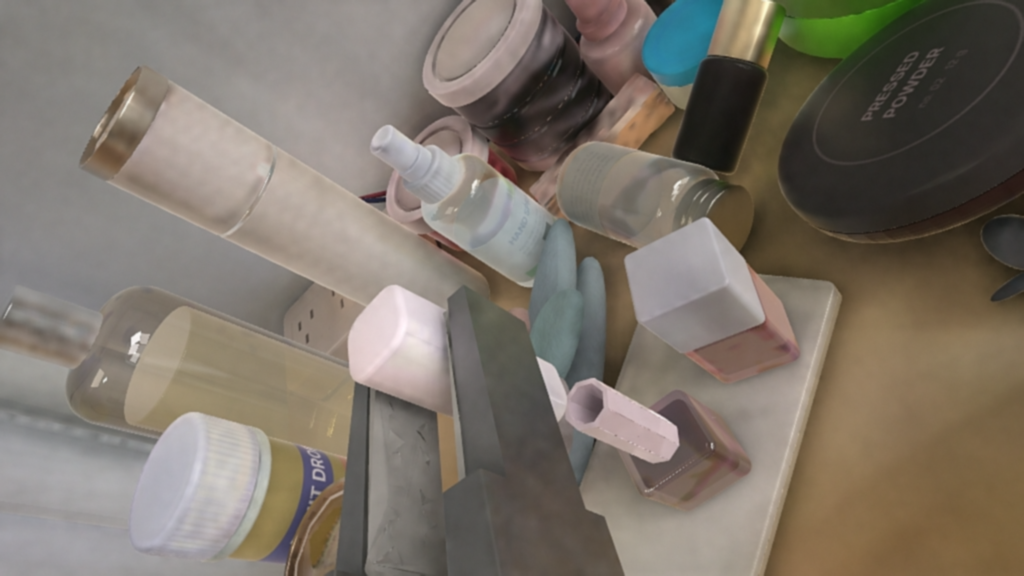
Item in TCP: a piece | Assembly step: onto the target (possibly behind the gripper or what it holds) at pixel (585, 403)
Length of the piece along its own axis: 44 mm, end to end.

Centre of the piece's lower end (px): (536, 403)
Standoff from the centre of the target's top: 27.6 mm
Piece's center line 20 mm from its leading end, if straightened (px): (474, 375)
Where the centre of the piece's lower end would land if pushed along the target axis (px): (603, 433)
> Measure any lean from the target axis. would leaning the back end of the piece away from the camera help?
no
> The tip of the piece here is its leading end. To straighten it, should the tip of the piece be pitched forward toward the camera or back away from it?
The tip should be pitched back away from the camera.
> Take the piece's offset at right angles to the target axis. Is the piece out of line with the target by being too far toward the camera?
Yes
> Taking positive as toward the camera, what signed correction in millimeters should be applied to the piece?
-8.8 mm
